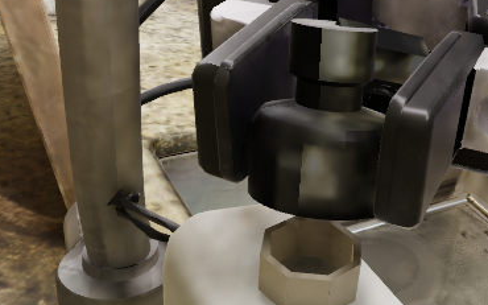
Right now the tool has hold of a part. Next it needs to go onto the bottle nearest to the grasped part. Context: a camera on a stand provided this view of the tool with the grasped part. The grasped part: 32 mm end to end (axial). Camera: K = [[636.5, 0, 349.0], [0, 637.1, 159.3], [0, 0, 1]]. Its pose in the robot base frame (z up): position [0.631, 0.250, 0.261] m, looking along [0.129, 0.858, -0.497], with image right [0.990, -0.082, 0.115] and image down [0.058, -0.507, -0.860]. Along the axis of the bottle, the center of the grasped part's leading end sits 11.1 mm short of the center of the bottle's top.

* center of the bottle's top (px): (312, 246)
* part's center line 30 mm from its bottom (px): (334, 27)
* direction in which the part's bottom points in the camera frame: [-0.10, 0.95, 0.31]
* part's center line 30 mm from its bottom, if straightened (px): (337, 36)
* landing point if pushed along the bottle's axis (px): (314, 246)

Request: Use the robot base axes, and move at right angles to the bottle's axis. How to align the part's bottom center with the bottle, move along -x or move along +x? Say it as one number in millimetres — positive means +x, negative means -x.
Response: -0.4

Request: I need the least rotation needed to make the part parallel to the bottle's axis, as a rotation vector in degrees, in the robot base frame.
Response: [12, 0, 0]

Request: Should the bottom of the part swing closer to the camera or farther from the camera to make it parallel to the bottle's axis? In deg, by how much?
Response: farther, 11.7 deg

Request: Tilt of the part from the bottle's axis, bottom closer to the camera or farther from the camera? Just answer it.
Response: closer

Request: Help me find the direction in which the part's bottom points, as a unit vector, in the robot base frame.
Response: [0.00, -0.20, -0.98]

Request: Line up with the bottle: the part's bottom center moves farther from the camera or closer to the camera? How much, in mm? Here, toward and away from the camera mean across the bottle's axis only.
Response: farther, 0.1 mm
